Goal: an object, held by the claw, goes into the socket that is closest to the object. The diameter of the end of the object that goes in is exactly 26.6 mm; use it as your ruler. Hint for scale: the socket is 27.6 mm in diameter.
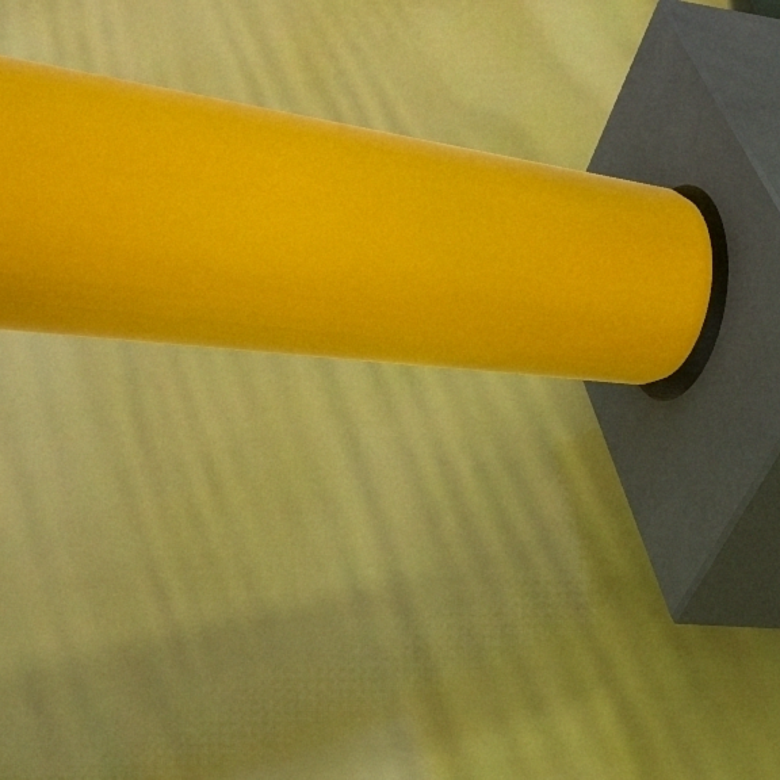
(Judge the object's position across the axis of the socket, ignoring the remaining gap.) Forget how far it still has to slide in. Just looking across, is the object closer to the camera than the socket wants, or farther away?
closer
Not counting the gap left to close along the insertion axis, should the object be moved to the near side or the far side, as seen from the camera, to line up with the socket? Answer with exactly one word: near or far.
far
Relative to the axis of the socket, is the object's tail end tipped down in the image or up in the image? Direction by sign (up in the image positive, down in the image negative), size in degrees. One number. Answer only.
0.9
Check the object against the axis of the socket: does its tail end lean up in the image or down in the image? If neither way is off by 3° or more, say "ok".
ok
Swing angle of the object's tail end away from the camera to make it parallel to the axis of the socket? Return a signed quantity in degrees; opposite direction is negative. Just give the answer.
1.1
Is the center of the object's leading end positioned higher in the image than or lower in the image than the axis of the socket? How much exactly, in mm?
0 mm
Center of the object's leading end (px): (669, 289)
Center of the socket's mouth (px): (672, 293)
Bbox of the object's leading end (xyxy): [624, 195, 719, 382]
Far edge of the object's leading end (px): (626, 284)
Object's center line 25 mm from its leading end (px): (485, 263)
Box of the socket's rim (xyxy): [622, 184, 728, 401]
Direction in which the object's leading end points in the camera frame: [0.94, 0.10, 0.33]
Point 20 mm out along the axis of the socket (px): (527, 275)
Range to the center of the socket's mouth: 19.5 cm
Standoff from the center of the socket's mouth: 2 mm
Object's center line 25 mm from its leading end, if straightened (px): (483, 266)
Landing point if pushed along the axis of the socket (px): (681, 290)
